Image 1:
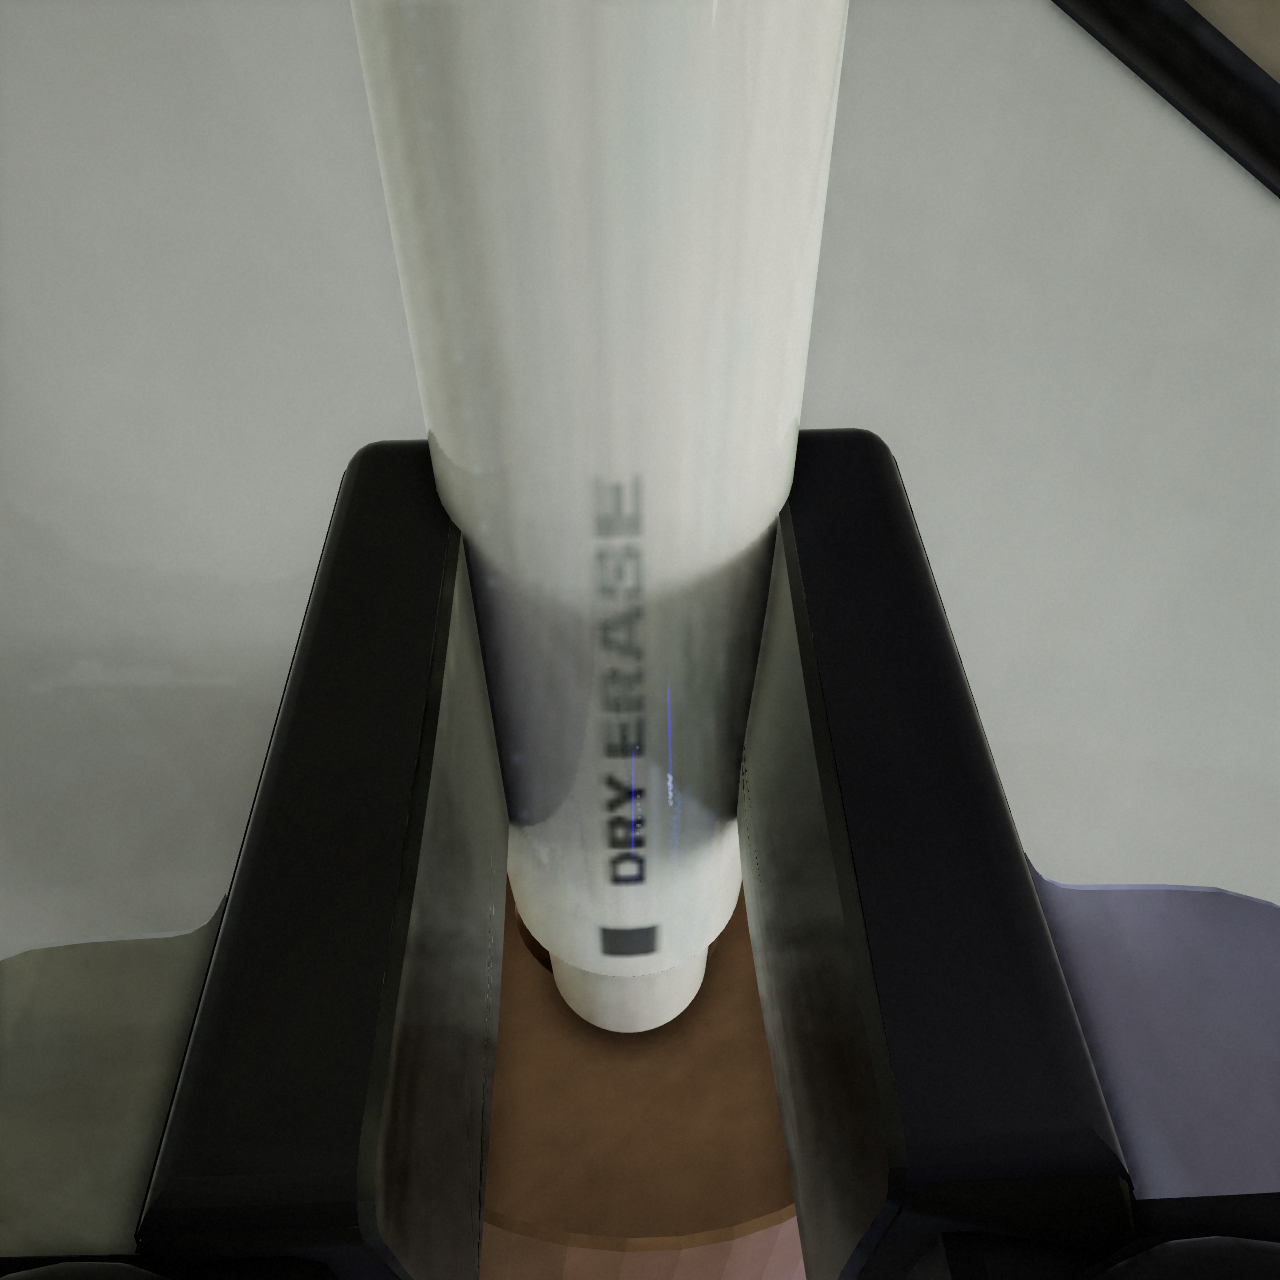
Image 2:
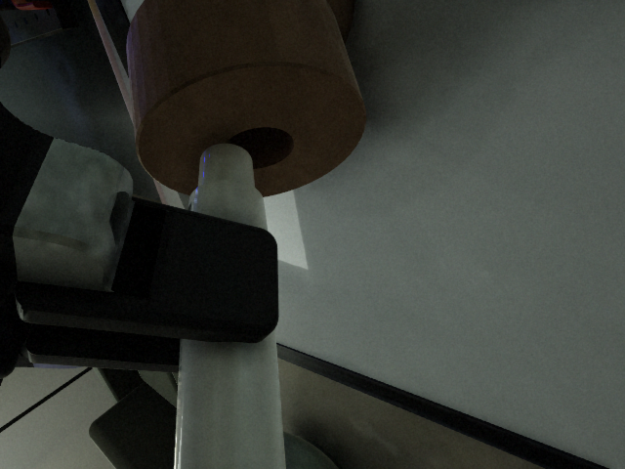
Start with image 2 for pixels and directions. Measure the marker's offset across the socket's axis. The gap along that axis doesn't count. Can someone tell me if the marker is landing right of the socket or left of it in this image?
It's landing left of it.

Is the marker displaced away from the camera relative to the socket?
No

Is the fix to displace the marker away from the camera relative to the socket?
Yes

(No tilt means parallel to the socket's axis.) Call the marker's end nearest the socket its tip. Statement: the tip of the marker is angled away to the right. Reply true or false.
true

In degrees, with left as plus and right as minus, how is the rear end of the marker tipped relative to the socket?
+6°

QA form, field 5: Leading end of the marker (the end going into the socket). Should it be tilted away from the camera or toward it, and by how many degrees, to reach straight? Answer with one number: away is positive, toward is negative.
-13°
